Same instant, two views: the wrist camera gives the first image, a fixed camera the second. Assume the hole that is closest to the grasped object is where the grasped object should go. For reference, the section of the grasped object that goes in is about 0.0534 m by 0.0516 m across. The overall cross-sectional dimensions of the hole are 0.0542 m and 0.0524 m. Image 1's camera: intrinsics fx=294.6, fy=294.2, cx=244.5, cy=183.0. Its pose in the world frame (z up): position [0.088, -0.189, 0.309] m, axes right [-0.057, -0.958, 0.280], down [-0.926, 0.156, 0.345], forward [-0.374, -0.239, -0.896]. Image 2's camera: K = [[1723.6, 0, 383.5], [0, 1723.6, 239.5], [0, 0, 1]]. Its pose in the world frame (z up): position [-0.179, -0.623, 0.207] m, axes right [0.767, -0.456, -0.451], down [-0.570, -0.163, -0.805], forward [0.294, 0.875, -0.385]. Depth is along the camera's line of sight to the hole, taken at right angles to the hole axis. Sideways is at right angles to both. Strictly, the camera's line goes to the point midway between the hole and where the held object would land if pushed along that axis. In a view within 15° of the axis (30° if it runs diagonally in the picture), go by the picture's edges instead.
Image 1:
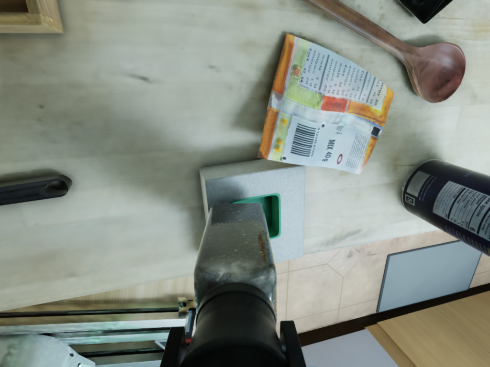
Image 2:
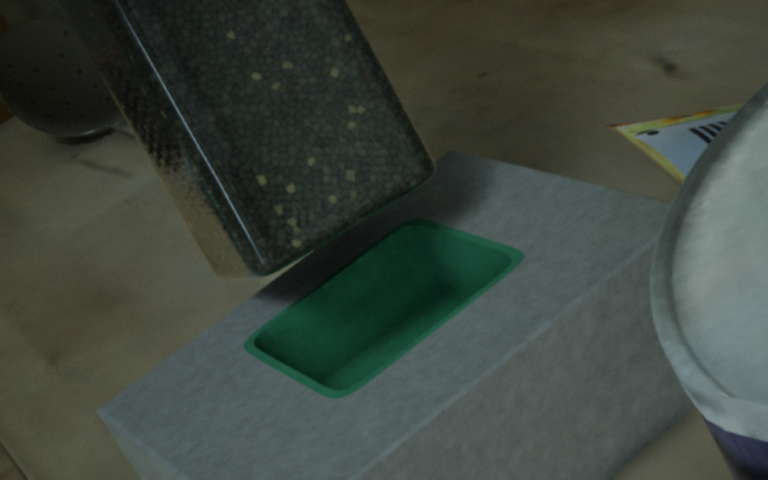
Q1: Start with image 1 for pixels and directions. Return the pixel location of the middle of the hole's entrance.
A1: [255, 220]
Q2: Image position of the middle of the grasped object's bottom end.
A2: [237, 226]
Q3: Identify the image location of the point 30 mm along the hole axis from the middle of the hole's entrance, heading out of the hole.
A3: [265, 234]
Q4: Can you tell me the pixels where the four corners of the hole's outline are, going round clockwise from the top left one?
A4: [229, 202], [278, 194], [279, 236], [233, 245]
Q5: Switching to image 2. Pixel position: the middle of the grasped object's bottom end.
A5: [326, 230]
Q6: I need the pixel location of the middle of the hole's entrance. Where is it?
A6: [378, 301]
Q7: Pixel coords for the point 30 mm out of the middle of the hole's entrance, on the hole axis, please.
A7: [318, 198]
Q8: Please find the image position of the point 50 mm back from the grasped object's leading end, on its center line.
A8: [225, 51]
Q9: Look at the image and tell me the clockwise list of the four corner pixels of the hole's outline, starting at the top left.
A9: [245, 342], [409, 221], [521, 257], [342, 396]
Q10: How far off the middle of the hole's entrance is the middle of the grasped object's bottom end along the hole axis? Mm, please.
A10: 13 mm
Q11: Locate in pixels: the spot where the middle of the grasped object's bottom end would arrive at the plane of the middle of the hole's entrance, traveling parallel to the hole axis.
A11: [350, 272]
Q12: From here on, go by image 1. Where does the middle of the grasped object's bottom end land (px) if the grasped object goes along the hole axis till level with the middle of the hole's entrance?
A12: [234, 220]
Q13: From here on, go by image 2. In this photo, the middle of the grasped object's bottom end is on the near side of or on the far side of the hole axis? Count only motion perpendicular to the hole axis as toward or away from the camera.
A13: Far side
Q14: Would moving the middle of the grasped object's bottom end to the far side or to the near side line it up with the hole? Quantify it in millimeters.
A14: Near side, 24 mm
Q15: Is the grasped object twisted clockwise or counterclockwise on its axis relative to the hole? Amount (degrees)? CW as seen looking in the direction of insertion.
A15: Clockwise, 2°
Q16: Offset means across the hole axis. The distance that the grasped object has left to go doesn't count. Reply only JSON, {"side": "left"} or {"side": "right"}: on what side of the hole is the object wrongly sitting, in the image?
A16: {"side": "left"}
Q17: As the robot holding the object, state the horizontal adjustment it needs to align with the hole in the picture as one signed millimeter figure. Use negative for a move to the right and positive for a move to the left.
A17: -2 mm
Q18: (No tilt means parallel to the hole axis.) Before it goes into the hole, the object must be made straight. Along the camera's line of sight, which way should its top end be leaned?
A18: Toward the camera
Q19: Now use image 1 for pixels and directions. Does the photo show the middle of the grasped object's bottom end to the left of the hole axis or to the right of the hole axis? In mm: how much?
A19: Left, 19 mm
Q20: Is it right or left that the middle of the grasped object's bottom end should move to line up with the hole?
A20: Right
